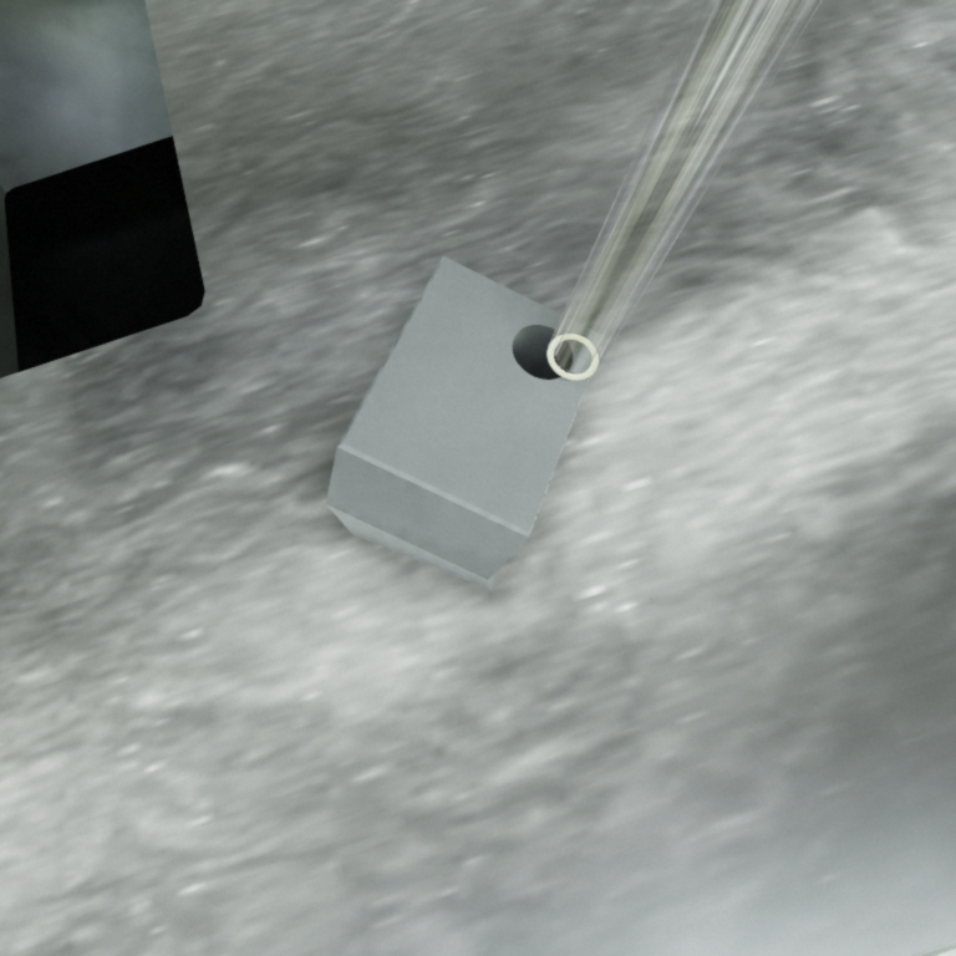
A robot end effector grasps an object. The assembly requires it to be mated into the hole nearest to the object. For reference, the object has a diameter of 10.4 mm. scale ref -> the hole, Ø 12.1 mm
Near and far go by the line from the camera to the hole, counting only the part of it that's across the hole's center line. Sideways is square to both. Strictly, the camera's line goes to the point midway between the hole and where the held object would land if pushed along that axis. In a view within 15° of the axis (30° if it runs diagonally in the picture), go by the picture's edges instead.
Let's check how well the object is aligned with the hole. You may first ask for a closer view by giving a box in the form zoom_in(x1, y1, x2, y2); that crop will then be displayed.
zoom_in(490, 240, 710, 460)
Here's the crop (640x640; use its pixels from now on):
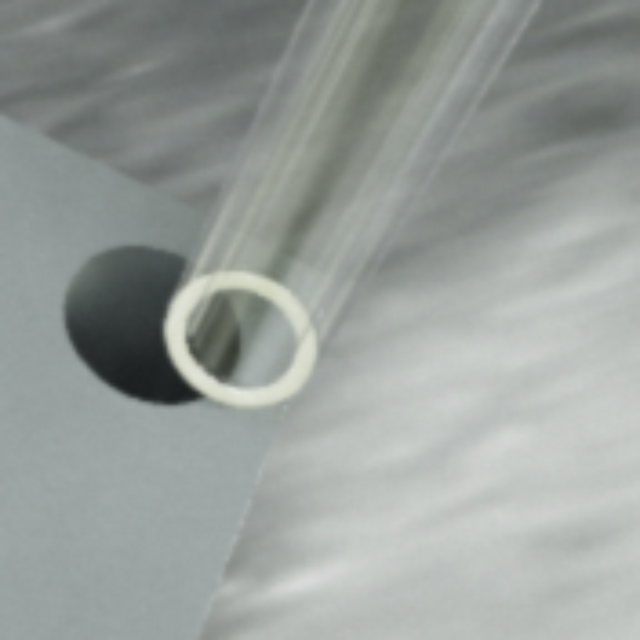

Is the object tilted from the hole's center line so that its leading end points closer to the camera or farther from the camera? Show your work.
If it were straight, the object would be seen about 39° from end-on
It's seen about 34° from end-on
Its back end leans 39 - 34 = 5° closer to the camera, so its leading end points farther from the camera
Answer: farther

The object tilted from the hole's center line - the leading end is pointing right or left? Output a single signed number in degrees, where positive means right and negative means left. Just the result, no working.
4

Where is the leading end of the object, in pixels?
[240, 340]

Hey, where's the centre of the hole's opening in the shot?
[152, 324]

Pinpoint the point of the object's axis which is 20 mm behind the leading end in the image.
[333, 165]

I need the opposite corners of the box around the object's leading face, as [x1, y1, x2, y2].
[162, 271, 317, 410]

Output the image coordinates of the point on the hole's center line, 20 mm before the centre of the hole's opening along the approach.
[267, 134]

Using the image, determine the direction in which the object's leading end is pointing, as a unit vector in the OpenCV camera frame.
[-0.15, 0.35, 0.93]

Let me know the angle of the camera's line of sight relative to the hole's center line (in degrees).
39

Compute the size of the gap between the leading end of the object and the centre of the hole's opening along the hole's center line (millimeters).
0.8

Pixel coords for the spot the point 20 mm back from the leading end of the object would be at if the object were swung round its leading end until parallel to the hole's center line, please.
[367, 153]

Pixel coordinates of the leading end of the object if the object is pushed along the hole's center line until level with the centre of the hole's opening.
[235, 346]

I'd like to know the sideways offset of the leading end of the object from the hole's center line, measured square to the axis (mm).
5.8
